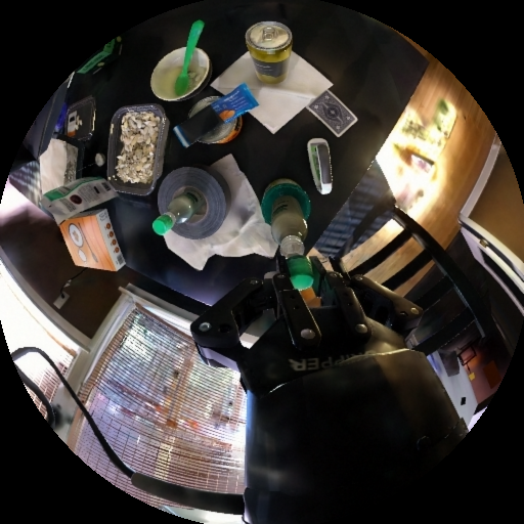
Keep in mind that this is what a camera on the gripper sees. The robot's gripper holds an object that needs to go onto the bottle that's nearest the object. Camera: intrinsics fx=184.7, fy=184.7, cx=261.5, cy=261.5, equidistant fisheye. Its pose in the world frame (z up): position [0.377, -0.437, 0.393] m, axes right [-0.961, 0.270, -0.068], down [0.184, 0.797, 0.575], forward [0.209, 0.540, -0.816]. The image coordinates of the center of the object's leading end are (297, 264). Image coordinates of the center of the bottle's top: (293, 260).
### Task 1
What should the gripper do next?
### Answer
Tilt the object's rear end 15° toward the camera, pivoting on its leading end. Shift the object 2.8 mm left and 1.7 mm away from the camera. Then push it straight on.
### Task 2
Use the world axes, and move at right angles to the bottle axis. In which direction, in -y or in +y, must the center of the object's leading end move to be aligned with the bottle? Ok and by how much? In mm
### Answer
+y, 1.6 mm
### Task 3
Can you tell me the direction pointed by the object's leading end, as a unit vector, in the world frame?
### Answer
[-0.01, -0.26, -0.97]
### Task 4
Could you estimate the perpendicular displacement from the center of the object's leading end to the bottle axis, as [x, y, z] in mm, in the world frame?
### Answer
[2.9, 1.6, 0.0]
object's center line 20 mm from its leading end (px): (299, 282)
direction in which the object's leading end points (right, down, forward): [0.00, -0.76, 0.65]
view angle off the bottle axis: 35°
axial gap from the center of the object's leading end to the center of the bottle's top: 9.6 mm
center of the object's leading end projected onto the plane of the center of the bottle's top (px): (296, 258)
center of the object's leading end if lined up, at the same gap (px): (294, 266)
